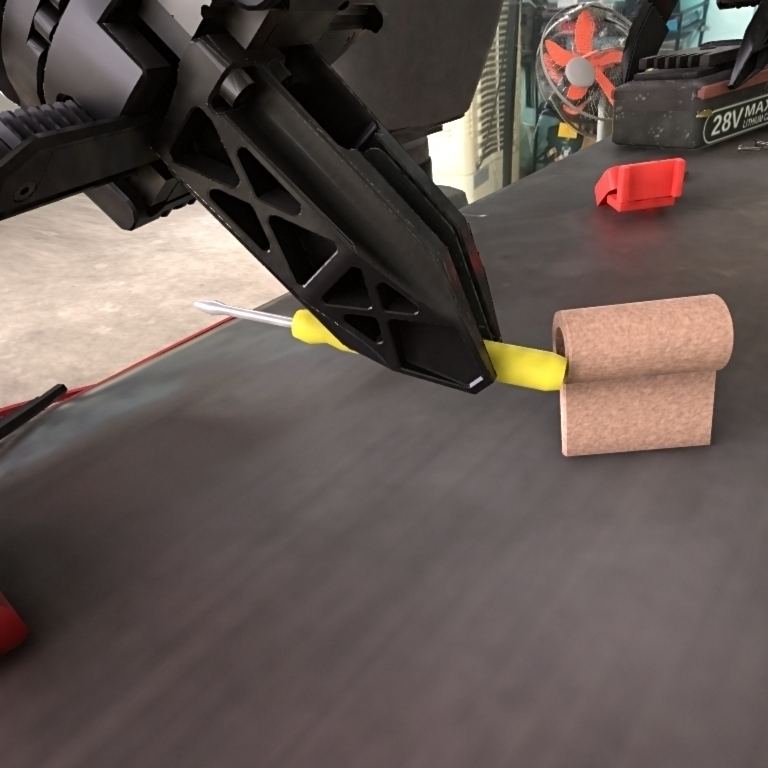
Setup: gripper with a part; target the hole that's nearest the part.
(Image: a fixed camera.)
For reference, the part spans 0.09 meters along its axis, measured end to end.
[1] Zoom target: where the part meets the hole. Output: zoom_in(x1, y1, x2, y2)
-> zoom_in(440, 320, 590, 470)
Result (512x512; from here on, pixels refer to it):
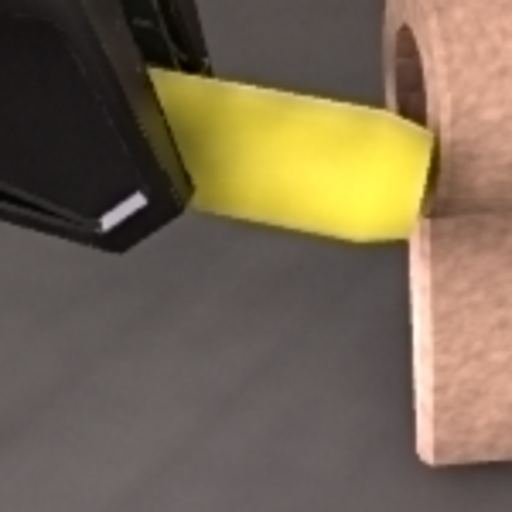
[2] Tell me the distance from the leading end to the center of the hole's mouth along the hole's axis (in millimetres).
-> 1 mm
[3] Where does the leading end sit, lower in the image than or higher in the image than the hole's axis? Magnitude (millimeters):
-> lower, 6 mm
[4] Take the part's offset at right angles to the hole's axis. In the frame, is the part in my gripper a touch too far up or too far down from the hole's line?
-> down
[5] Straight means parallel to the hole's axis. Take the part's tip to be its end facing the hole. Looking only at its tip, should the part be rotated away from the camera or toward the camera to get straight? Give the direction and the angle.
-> Away from the camera, 9°
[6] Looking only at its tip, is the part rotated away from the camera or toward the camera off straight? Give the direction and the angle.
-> Toward the camera, 9°
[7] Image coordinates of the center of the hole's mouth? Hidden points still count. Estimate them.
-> (410,94)
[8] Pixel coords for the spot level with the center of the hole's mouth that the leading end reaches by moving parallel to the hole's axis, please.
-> (443,183)
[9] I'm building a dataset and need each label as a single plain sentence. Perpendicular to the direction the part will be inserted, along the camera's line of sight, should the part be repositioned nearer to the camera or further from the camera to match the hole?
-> It should be repositioned further from the camera.
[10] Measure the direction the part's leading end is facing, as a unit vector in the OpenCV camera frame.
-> [0.95, 0.20, -0.24]
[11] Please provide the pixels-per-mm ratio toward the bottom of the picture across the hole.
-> 15.2
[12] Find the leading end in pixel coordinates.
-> (421,185)
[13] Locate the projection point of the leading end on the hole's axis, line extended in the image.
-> (389,97)
